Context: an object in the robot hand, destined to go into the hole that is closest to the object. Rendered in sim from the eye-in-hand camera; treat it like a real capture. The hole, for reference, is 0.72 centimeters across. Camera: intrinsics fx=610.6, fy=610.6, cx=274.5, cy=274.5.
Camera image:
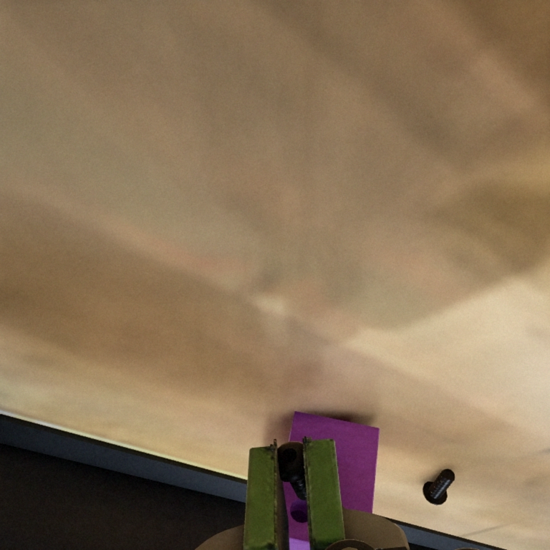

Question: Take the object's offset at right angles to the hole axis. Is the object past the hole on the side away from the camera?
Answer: No

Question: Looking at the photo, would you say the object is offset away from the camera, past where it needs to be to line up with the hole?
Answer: No

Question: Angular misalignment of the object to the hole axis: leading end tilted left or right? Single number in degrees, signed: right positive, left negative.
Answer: 20.7

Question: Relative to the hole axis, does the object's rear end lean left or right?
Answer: left

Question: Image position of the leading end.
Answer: (307, 491)

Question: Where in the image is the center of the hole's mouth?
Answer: (301, 510)

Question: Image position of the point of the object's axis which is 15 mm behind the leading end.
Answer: (293, 464)

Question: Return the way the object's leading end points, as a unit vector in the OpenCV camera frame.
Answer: [0.26, 0.69, 0.67]

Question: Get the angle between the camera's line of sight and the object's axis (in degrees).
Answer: 28.9°

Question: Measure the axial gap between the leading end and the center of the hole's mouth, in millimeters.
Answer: 26 mm

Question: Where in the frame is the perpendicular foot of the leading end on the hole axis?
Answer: (311, 481)
